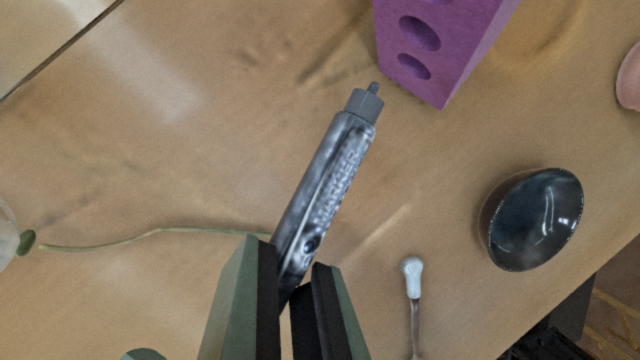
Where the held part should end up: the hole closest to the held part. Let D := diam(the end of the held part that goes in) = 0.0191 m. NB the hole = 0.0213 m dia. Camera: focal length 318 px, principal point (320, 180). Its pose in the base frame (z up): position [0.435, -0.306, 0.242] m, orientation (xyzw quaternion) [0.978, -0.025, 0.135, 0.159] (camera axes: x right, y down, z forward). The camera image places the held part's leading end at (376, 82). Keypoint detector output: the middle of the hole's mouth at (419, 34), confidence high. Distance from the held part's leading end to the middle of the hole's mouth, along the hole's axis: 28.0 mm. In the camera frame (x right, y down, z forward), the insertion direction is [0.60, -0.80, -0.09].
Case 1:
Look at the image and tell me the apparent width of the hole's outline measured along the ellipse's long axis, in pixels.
50 px
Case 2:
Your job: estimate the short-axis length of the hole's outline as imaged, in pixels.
23 px
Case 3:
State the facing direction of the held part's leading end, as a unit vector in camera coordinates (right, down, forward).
[0.45, -0.89, 0.03]
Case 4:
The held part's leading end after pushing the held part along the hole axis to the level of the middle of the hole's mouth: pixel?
(418, 25)
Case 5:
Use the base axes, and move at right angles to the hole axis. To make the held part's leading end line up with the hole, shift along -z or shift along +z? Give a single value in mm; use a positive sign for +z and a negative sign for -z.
-4.5
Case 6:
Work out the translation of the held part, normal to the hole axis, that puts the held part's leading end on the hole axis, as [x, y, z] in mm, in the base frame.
[3.3, -2.6, -4.5]
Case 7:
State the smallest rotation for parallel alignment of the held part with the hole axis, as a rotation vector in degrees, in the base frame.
[8, -6, -7]
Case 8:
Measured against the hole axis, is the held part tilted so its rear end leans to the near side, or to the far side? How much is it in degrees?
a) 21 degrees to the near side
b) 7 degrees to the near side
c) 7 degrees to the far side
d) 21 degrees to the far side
b
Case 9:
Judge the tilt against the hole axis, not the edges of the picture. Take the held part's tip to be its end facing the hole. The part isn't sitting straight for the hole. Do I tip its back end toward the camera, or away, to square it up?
Away
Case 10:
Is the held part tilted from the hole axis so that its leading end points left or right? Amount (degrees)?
Left, 10 degrees
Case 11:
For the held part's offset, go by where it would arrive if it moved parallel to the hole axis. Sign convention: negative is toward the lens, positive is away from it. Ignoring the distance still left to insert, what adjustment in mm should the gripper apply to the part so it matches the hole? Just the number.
5.7
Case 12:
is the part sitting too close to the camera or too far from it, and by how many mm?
too close to the camera, 5.7 mm
